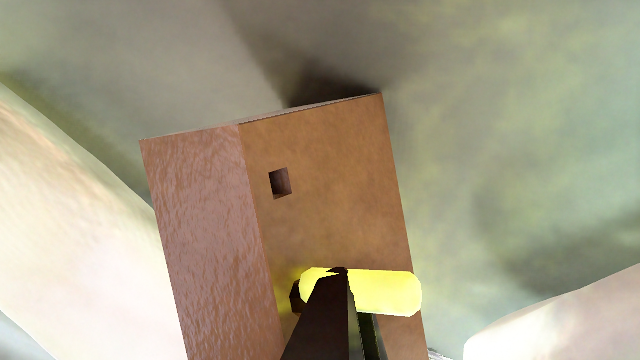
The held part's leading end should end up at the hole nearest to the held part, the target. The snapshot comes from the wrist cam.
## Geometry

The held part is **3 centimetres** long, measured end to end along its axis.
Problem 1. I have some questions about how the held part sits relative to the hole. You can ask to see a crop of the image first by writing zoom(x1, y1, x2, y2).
zoom(240, 180, 420, 360)
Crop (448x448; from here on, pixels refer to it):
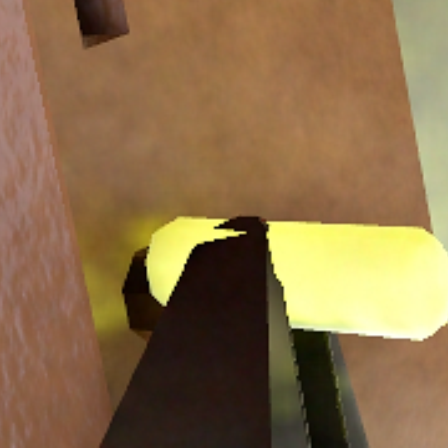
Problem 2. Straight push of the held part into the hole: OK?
No. Move the held part 0.003 m down in the image and 0.001 m toward the camera. Then push it straight in.
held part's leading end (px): (165, 265)
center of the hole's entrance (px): (157, 293)
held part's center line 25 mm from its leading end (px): (392, 280)
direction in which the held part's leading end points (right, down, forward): [-0.76, 0.05, 0.65]
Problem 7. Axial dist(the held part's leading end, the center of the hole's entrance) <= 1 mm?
yes
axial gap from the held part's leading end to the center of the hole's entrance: 0.000 m
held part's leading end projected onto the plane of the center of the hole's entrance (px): (163, 265)
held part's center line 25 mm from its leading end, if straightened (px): (392, 278)
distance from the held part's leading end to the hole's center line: 0.003 m
